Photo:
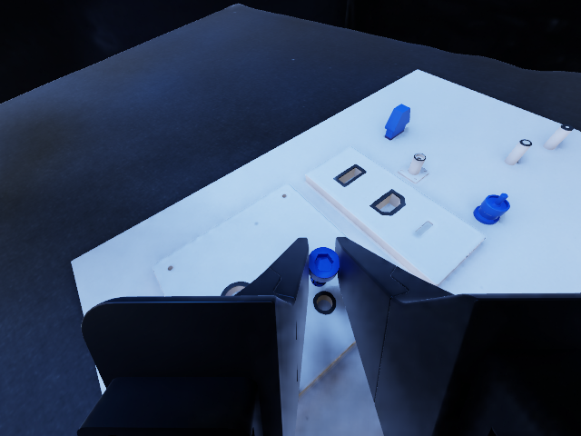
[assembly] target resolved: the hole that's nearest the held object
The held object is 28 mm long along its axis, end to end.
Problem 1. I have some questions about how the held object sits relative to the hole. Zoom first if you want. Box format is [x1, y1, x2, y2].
[250, 230, 350, 330]
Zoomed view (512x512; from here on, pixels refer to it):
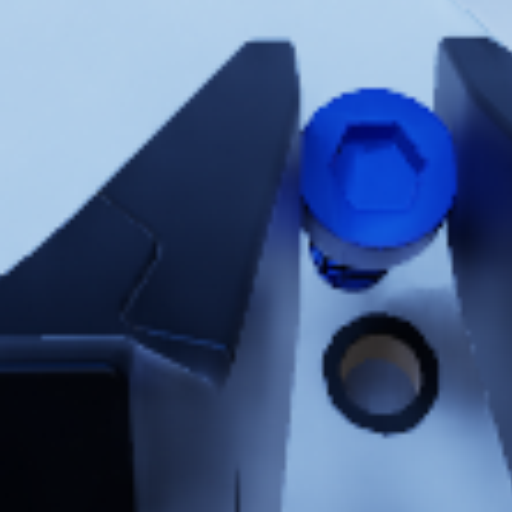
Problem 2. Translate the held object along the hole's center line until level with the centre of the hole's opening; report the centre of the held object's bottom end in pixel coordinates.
(348, 323)
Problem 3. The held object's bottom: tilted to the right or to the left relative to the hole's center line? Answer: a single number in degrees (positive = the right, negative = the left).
-3.4
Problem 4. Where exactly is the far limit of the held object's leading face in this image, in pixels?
(354, 206)
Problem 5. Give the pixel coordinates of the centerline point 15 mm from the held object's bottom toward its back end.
(361, 208)
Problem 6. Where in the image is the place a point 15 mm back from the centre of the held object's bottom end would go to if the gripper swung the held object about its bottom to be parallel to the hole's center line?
(353, 183)
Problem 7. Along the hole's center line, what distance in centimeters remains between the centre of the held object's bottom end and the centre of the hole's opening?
2.18 cm
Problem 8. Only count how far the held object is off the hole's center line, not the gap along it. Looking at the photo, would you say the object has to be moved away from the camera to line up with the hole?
No
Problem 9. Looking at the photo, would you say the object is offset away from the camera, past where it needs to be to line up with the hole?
Yes
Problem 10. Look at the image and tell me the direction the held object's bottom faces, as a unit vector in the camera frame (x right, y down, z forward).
[0.04, 0.45, 0.89]
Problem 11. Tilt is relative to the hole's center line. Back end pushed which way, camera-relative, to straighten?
Away from the camera.
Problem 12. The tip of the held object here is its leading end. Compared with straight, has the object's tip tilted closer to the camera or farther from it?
Farther from the camera.
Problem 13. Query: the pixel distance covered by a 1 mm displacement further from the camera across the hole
9.3
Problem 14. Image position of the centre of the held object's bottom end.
(351, 248)
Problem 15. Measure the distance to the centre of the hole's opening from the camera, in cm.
14.7 cm
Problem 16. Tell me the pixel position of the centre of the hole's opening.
(380, 372)
